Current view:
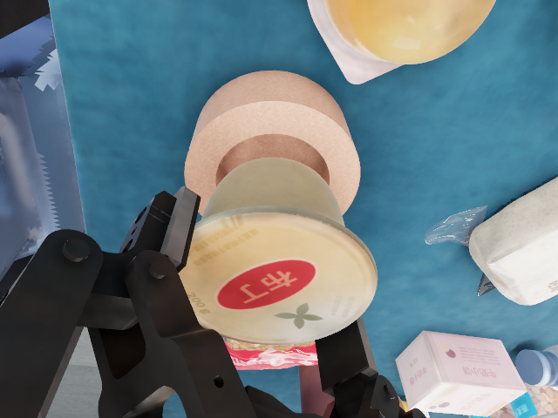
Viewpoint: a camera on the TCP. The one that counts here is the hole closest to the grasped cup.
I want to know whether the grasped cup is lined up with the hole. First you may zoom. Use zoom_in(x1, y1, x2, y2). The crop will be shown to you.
zoom_in(120, 50, 430, 360)
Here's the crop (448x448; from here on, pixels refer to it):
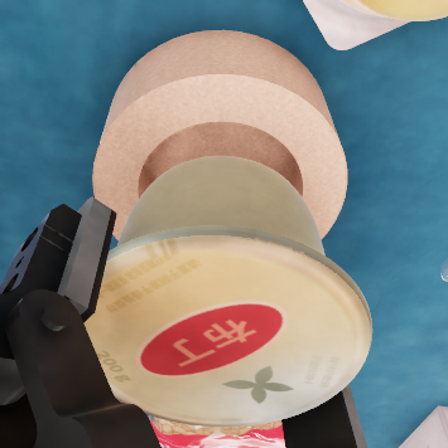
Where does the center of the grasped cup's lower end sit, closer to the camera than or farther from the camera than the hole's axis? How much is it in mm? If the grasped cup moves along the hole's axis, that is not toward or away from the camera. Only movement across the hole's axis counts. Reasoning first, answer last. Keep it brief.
Leading end at (222, 223), hole at (220, 194)
Gap along the axis ≈ 32.1 mm
Pushed straight in, it lands at (221, 168)
Its miss has a component of 26.6 px closer to the camera
Scale that way ≈ 2.16 px/mm
Offset = 26.6 / 2.16 = 12.3 mm
Final answer: 12.3 mm closer
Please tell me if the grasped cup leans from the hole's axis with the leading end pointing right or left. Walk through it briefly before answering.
Leading end at (222, 223)
50 mm back along its center line: (216, 349)
If it were straight, that would be at (226, 349)
The difference has a component of 9.4 px left
At about 3.96 px/mm, that's 9.4 / 3.96 = 2.4 mm
Its back end leans asin(2.4 / 50) = 3° that way, so its leading end points right
Final answer: Right
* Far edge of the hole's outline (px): (222, 254)
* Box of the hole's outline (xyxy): [138, 121, 303, 254]
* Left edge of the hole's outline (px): (138, 196)
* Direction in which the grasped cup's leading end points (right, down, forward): [0.02, -0.65, 0.76]
